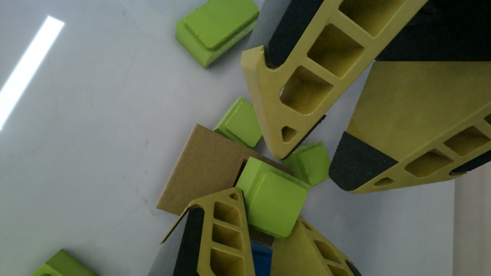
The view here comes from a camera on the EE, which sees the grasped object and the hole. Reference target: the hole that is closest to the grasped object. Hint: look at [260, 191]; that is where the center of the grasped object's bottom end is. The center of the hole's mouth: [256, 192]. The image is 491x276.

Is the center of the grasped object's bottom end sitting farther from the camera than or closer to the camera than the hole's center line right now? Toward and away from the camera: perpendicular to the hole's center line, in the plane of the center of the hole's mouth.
Closer
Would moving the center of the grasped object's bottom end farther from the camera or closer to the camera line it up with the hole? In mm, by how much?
Farther, 1.6 mm
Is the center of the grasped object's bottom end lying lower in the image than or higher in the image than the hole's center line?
Higher
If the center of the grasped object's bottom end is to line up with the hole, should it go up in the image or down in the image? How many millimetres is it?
Down, 1.1 mm
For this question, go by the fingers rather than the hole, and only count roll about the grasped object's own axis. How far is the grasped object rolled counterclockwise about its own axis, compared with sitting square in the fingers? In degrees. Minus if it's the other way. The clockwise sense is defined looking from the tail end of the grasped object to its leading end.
-1
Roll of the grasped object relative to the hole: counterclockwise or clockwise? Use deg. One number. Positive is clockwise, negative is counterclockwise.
1
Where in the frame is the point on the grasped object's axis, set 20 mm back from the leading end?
[274, 202]
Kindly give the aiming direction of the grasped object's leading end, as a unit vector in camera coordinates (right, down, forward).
[-0.28, -0.04, 0.96]
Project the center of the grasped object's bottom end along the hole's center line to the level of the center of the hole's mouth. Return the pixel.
[254, 189]
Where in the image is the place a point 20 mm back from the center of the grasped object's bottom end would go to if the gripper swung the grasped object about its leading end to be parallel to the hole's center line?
[278, 195]
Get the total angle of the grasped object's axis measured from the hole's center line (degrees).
11°
